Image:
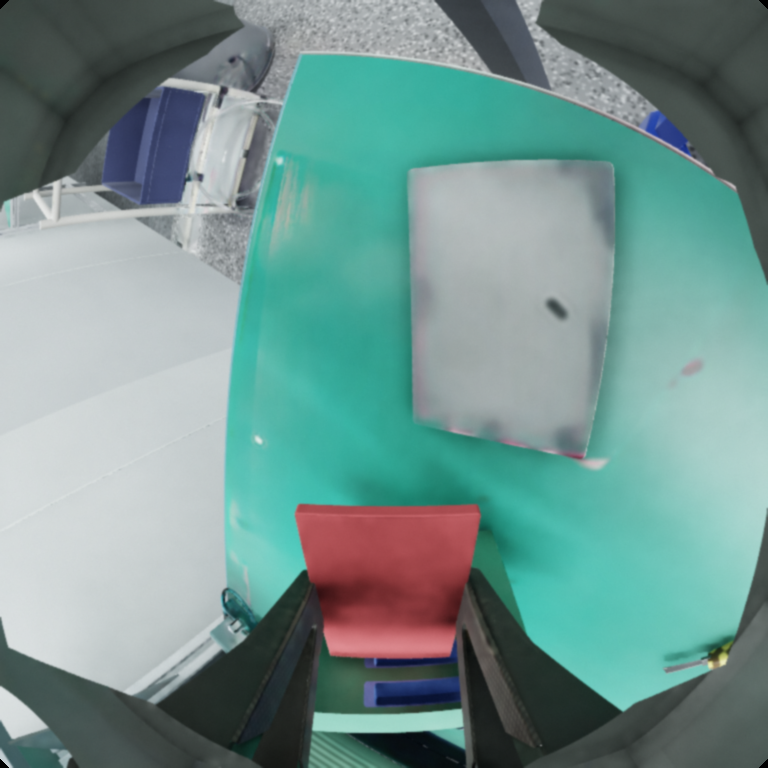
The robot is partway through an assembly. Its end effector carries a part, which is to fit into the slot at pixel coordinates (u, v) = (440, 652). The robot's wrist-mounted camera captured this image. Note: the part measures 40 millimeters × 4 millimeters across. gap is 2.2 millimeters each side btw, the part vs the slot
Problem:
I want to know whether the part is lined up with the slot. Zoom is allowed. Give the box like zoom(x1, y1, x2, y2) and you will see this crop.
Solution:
zoom(180, 300, 610, 730)
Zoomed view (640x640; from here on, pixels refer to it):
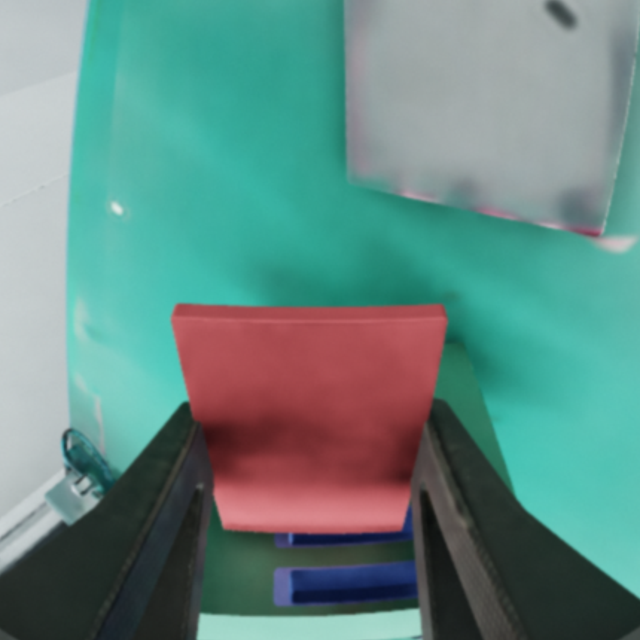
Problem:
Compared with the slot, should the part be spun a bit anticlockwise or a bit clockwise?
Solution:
anticlockwise
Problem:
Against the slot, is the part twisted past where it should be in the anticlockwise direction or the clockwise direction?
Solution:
clockwise
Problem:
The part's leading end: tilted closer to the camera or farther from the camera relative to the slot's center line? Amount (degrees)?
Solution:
0°
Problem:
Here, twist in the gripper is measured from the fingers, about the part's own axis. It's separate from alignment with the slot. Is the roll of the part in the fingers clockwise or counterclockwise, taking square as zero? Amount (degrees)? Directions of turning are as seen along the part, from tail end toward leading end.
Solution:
Clockwise, 1°
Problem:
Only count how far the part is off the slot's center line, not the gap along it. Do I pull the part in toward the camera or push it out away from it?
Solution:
Push it out away from the camera, 2 mm.
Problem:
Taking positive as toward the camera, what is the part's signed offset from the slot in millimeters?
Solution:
+2 mm
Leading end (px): [312, 527]
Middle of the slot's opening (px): [387, 524]
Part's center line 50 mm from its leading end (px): [309, 394]
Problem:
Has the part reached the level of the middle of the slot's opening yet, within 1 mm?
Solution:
Yes
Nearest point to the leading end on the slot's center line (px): [387, 523]
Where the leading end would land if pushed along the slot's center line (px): [312, 528]
